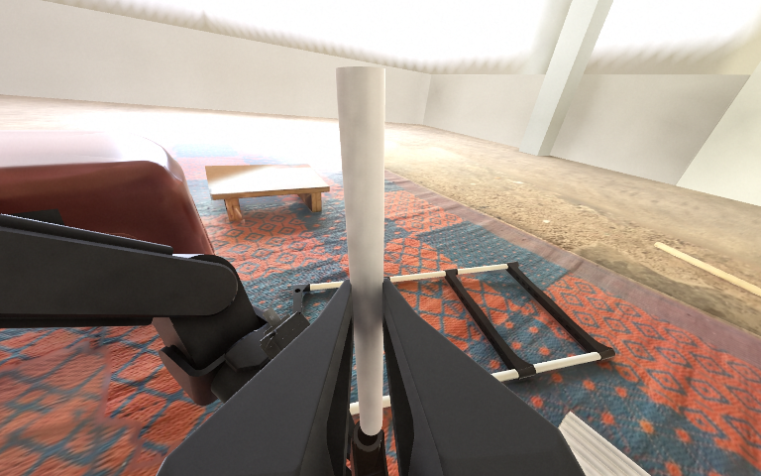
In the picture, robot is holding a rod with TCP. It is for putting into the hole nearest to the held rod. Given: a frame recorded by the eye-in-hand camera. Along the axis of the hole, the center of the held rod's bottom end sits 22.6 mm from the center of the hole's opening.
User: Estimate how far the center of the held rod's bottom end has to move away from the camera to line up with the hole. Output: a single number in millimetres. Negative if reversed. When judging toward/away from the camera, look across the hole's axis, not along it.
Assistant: 4

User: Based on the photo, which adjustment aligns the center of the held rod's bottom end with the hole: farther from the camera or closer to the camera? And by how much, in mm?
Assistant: farther, 4 mm

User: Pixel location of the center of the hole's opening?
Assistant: (367, 433)

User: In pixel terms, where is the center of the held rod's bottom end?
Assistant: (371, 422)

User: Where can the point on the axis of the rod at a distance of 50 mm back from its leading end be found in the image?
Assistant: (369, 369)

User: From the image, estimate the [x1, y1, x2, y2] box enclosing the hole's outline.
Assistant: [357, 421, 377, 445]

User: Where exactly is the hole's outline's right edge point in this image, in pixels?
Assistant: (377, 436)

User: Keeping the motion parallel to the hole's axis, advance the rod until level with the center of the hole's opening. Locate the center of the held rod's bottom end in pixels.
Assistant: (368, 441)

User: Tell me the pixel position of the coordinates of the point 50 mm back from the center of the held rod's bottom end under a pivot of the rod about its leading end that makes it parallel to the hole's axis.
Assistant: (380, 370)
